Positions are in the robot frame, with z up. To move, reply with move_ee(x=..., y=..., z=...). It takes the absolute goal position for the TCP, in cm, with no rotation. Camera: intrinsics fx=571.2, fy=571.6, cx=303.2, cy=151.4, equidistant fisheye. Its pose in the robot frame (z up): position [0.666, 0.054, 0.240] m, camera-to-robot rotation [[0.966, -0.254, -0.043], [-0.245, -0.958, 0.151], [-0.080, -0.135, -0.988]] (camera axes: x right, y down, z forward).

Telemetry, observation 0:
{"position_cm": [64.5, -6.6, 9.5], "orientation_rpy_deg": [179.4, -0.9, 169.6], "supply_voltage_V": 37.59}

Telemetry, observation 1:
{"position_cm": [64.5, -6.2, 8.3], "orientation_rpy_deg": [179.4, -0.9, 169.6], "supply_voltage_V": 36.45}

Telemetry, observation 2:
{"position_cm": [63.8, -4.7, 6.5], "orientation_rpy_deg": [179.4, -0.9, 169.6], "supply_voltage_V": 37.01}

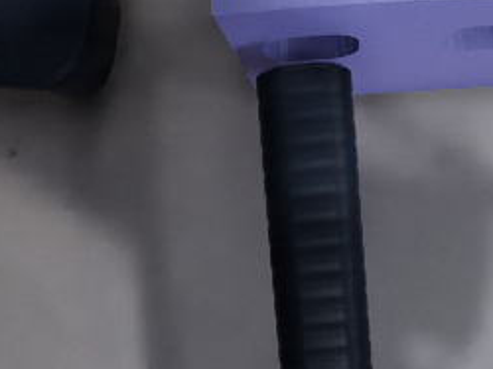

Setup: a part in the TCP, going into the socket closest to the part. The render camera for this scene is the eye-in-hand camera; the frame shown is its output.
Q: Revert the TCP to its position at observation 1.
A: move_ee(x=64.5, y=-6.2, z=8.3)
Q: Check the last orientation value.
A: [179.4, -0.9, 169.6]
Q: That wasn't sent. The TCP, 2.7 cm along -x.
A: move_ee(x=61.1, y=-4.7, z=6.5)
